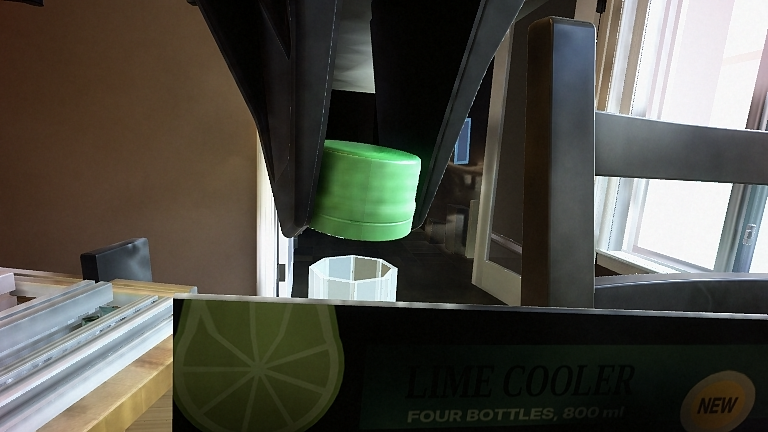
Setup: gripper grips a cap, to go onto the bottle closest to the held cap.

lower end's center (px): (355, 221)
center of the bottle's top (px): (353, 267)
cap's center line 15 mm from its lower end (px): (364, 155)
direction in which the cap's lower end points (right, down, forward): [-0.15, 0.95, 0.27]
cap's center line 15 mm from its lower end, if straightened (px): (358, 154)
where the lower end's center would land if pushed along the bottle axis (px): (353, 267)

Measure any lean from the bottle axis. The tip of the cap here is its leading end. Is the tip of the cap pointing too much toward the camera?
No

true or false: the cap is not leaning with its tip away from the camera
false

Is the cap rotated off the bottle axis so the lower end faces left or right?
left

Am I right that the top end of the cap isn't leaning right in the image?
No

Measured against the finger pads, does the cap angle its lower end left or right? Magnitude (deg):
right, 1°
